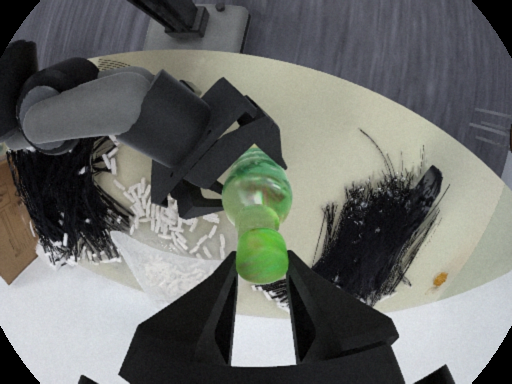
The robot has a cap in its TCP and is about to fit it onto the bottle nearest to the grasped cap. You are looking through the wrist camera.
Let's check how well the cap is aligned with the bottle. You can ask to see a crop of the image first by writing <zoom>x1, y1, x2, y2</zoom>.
<zoom>220, 200, 320, 300</zoom>
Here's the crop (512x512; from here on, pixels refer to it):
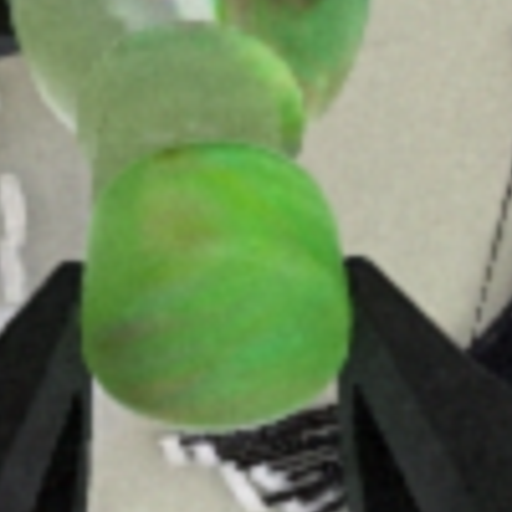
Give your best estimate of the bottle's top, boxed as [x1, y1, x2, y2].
[89, 121, 289, 279]
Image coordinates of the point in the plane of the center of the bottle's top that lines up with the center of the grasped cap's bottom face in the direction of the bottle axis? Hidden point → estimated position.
(211, 228)
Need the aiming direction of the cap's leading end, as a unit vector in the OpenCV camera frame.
[0.00, -0.40, 0.92]
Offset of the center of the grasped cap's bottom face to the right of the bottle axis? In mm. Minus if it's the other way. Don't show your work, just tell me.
2.7
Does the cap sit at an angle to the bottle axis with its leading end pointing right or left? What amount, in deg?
Left, 1°
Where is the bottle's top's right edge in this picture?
(291, 204)
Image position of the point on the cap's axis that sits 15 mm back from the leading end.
(215, 324)
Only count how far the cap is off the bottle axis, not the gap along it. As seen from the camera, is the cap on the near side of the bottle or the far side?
far
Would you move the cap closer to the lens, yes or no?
Yes
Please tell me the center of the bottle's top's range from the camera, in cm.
12.3 cm
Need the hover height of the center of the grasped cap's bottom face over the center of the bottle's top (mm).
1.9 mm
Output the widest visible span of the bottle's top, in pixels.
201 px
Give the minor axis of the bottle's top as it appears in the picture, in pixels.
157 px
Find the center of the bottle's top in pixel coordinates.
(189, 205)
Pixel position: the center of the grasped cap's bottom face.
(212, 238)
